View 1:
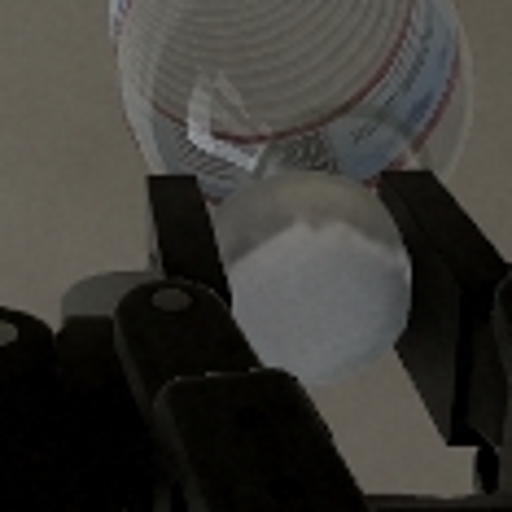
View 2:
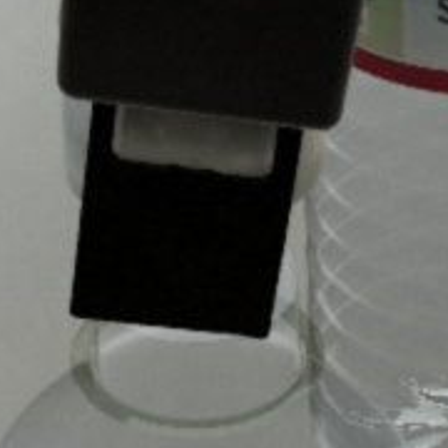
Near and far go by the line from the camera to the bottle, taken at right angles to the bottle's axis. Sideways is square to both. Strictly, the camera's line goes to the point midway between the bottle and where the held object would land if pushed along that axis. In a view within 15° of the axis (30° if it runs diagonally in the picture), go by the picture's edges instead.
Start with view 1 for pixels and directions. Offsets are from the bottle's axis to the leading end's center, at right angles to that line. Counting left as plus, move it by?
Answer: -9.8 mm

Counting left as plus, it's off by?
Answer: 9.8 mm
